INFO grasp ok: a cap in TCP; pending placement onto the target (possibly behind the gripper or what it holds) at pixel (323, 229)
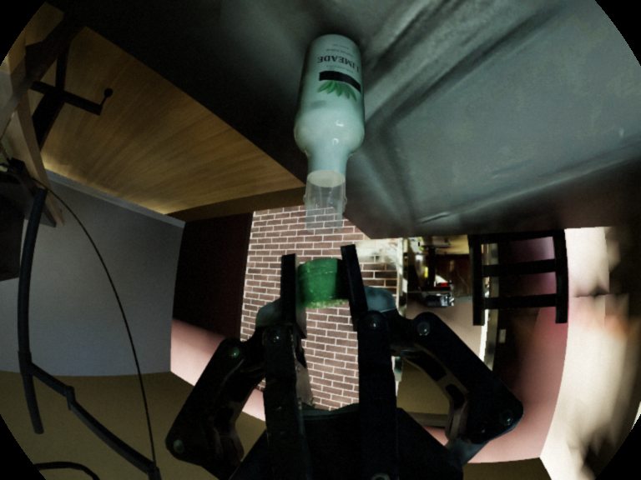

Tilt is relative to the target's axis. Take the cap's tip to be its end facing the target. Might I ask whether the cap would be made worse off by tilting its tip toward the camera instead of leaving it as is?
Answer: No
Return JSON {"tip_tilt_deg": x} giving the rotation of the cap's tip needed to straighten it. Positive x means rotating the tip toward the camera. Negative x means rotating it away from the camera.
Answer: {"tip_tilt_deg": 12}
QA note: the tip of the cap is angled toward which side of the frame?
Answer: Left
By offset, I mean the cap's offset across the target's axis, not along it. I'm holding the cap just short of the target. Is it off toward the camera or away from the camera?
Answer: It's off toward the camera.
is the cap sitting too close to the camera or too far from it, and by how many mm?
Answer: too close to the camera, 8.5 mm
